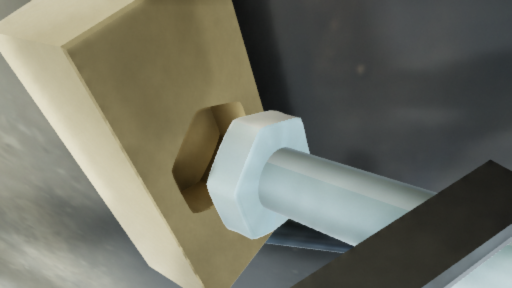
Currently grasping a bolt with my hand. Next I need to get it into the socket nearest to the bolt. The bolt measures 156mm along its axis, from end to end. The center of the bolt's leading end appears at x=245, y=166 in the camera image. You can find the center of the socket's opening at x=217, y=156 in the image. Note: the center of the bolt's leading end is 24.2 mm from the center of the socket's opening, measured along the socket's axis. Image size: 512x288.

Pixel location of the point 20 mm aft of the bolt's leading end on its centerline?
x=303, y=187
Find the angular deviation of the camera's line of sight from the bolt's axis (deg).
53
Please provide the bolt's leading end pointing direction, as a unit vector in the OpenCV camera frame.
[-0.76, -0.24, 0.60]
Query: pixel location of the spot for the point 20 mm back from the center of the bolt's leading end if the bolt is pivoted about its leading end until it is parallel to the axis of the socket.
x=303, y=186
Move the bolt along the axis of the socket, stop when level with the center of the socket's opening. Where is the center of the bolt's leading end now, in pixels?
x=187, y=145
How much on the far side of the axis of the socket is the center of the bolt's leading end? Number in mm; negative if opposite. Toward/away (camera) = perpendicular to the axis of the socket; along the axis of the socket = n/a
-16
